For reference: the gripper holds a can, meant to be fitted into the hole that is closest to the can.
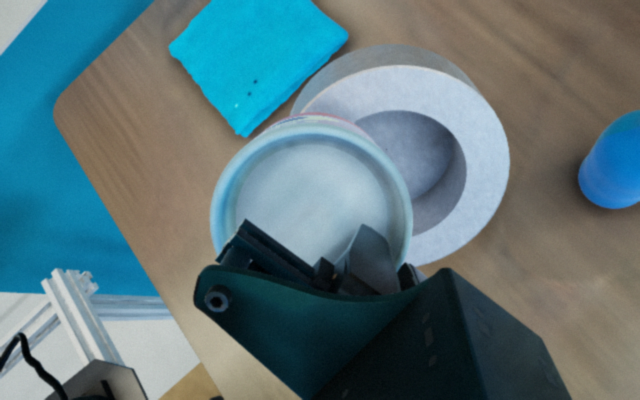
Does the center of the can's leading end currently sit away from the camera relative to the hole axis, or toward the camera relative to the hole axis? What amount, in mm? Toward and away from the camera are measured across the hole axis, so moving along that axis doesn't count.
6 mm toward
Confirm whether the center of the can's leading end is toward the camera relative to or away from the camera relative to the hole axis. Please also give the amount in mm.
6 mm toward
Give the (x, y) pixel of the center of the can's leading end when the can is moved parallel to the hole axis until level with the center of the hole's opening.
(315, 172)
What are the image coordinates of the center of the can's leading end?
(314, 186)
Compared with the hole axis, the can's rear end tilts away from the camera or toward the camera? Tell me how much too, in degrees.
15° toward
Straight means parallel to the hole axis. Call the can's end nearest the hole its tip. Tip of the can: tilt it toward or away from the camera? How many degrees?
Toward, 15°
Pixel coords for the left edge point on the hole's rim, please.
(319, 184)
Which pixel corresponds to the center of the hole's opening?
(392, 179)
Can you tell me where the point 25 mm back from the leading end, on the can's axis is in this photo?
(312, 201)
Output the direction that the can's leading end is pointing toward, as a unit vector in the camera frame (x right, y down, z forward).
[0.01, -0.26, 0.97]
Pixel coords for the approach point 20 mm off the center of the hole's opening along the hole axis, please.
(396, 202)
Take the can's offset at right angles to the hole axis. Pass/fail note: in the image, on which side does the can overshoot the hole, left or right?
Left
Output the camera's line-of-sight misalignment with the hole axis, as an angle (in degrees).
28
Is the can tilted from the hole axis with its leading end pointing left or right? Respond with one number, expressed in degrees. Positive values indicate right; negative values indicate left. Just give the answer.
-3
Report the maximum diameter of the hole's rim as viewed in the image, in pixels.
148
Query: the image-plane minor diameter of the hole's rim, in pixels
128
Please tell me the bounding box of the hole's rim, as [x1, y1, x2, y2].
[319, 110, 466, 239]
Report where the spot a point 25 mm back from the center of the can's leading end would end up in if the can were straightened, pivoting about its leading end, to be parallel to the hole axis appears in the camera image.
(311, 217)
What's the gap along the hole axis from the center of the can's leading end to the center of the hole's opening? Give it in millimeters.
13 mm
